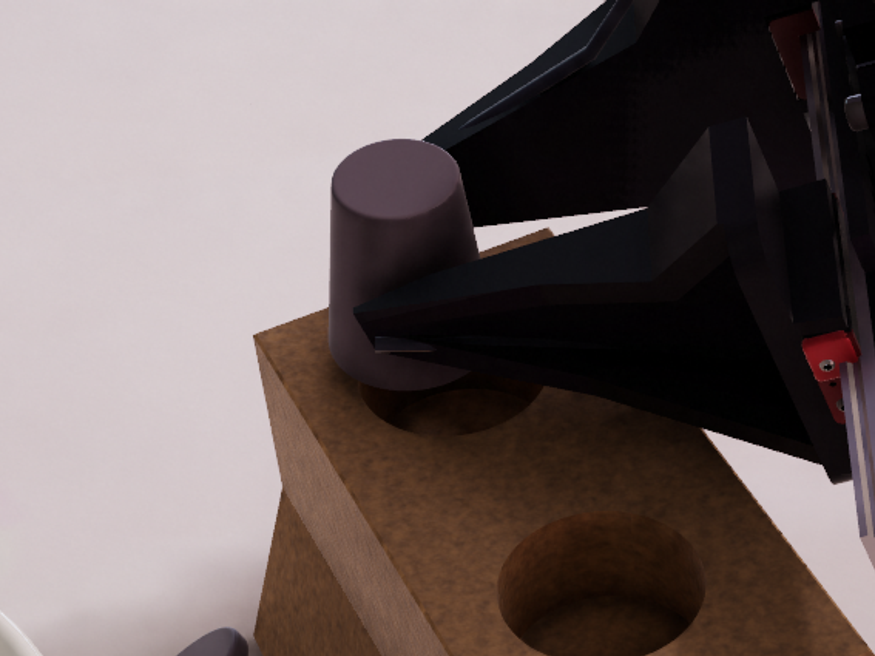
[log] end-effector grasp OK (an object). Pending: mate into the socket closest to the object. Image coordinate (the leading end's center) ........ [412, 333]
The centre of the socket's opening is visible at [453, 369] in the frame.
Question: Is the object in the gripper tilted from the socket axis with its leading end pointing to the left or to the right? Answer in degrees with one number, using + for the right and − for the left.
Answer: -1

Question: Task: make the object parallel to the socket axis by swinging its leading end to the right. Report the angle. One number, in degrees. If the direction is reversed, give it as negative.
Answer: +1

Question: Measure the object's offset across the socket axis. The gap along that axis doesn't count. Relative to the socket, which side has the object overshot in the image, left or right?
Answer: Left

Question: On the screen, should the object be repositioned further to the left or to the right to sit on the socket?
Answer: It should be repositioned further to the right.

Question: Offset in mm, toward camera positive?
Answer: -7.3 mm

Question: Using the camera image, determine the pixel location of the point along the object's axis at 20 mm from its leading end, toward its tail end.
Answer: [402, 245]

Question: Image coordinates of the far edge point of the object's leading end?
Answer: [405, 278]

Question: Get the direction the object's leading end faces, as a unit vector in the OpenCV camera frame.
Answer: [0.08, 0.71, 0.69]

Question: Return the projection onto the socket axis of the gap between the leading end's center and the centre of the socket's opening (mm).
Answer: 3.1

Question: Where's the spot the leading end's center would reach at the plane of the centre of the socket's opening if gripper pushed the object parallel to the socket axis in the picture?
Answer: [414, 346]
